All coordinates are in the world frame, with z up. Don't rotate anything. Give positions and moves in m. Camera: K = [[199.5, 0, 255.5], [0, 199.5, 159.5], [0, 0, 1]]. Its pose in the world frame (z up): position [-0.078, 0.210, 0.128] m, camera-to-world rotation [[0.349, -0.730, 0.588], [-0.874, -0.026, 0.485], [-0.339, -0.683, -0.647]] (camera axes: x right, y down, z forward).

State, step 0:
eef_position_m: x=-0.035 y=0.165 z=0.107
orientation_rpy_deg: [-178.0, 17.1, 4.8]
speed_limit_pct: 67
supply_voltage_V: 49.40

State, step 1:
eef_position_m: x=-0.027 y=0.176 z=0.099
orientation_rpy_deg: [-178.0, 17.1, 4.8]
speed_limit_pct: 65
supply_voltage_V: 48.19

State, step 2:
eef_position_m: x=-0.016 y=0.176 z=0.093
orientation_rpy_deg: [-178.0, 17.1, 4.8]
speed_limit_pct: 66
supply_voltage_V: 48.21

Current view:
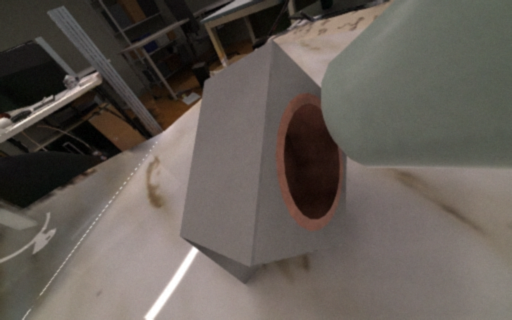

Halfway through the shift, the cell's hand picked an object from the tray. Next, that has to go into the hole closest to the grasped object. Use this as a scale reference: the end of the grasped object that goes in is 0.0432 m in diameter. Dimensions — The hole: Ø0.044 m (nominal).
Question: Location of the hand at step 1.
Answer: x=-0.027 y=0.176 z=0.099

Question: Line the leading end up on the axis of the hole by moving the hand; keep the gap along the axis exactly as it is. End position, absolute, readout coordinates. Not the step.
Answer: x=-0.020 y=0.173 z=0.080

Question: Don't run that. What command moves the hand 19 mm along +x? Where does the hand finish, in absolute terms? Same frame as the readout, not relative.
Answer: x=0.003 y=0.176 z=0.093
